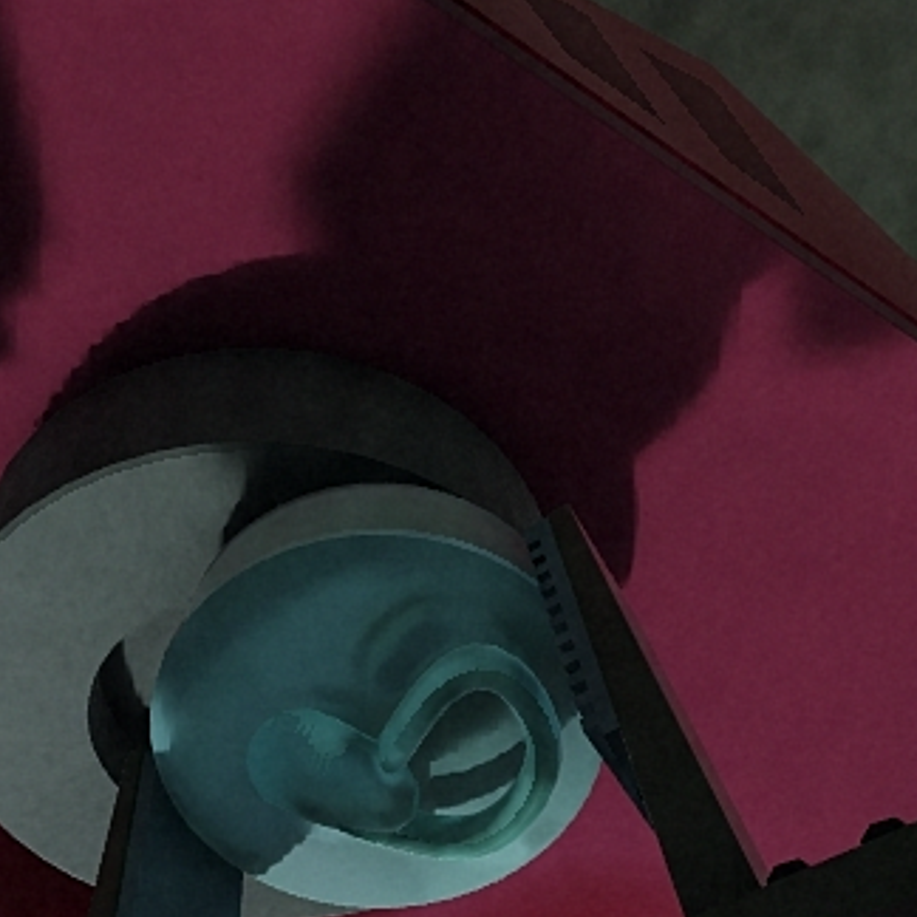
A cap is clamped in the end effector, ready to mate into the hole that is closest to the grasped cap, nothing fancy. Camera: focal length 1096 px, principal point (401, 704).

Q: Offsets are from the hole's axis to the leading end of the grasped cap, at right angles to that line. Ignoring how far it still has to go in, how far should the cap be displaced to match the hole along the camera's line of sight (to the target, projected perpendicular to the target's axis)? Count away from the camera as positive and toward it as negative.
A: +26.9 mm
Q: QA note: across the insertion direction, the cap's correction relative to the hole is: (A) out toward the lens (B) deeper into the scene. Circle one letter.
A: B
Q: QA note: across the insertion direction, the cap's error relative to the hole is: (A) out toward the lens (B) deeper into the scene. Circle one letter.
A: A
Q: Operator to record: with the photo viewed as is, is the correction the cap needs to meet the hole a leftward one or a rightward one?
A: Leftward
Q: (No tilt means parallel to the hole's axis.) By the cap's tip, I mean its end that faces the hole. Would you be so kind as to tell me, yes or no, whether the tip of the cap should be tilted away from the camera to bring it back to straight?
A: No
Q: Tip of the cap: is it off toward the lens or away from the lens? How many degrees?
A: Away from the lens, 8°
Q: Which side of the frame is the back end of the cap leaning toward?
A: Left
